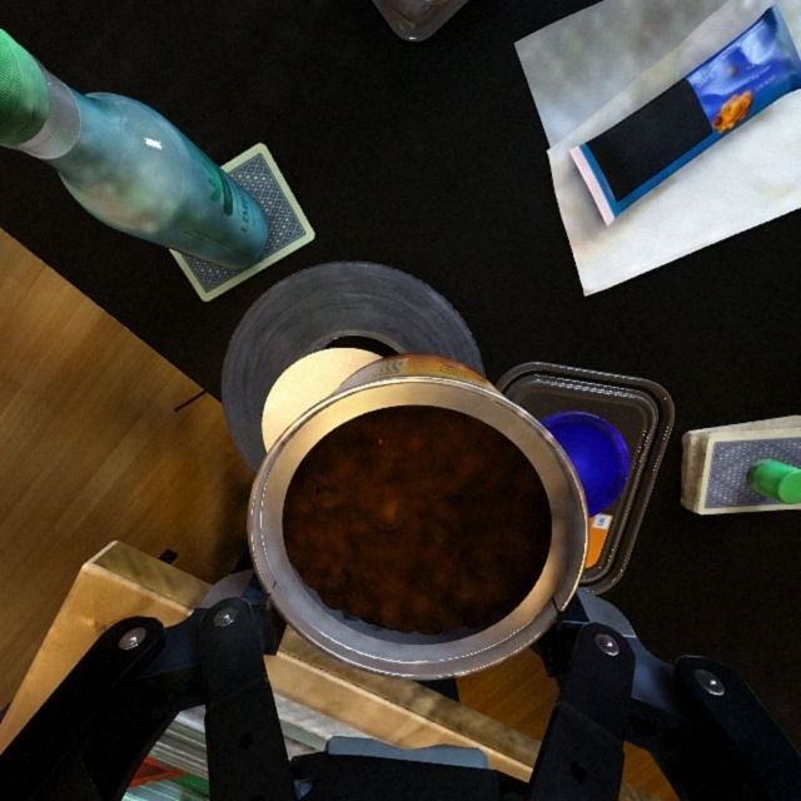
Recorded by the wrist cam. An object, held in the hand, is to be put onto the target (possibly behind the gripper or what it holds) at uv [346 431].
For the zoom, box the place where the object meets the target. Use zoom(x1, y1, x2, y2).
zoom(270, 270, 710, 710)
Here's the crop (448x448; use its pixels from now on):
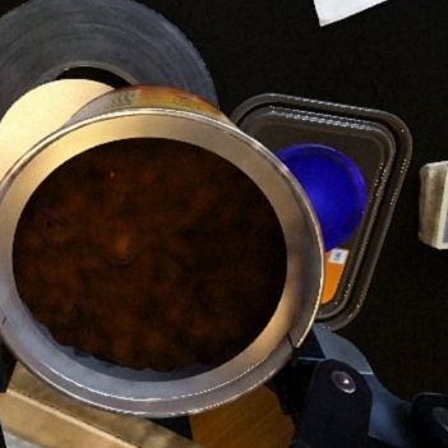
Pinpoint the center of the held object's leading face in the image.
(148, 187)
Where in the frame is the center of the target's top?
(77, 164)
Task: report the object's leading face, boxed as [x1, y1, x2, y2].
[46, 84, 252, 277]
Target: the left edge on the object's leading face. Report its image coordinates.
(46, 177)
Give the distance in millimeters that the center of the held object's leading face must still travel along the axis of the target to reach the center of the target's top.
7.1 mm
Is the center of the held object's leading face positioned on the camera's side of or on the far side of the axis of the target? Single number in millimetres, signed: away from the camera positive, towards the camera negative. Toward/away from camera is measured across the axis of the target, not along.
5.3
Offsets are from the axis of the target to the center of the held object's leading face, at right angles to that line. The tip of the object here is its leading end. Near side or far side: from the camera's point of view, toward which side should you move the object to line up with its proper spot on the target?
Near side
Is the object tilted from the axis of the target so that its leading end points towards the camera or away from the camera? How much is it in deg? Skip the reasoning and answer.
towards, 1.3°
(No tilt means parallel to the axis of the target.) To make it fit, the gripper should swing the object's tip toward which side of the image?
Left
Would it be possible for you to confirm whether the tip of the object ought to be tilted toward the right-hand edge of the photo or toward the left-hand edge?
It ought to be tilted toward the left-hand edge.
